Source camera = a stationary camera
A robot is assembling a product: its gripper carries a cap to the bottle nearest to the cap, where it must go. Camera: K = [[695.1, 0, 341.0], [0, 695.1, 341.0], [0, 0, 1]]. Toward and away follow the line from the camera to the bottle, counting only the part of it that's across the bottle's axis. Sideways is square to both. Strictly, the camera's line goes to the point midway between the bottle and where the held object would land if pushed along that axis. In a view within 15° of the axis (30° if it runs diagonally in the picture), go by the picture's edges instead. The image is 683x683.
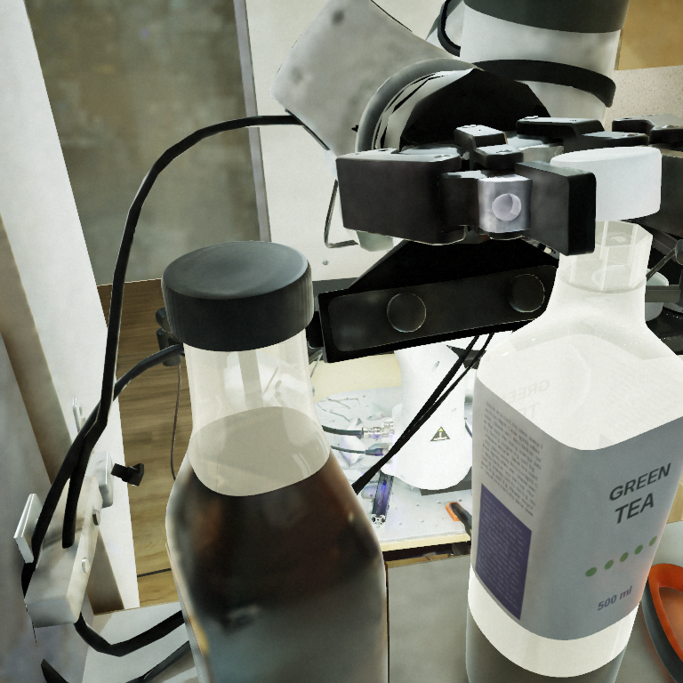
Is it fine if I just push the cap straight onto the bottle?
No. Swing the cap's back end 7° right and 8° closer to the camera, pivoting on its lower end. Move the cap 0.0018 m right and 0.0022 m closer to the camera. Then guide it straight on.

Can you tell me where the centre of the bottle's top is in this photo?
(607,232)

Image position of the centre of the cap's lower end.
(603,211)

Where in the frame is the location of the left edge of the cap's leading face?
(550,214)

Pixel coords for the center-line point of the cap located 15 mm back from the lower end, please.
(603,159)

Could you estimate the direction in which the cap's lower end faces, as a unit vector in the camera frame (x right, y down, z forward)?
[0.12, 0.94, 0.32]

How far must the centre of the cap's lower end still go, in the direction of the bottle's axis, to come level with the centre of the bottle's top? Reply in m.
0.0056 m

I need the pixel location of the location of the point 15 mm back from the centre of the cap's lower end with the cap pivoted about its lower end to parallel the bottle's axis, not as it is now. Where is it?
(610,161)

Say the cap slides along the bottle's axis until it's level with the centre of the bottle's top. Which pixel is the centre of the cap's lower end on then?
(601,229)

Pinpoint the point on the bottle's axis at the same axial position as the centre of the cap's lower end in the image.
(609,214)

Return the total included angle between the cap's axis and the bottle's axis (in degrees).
11°
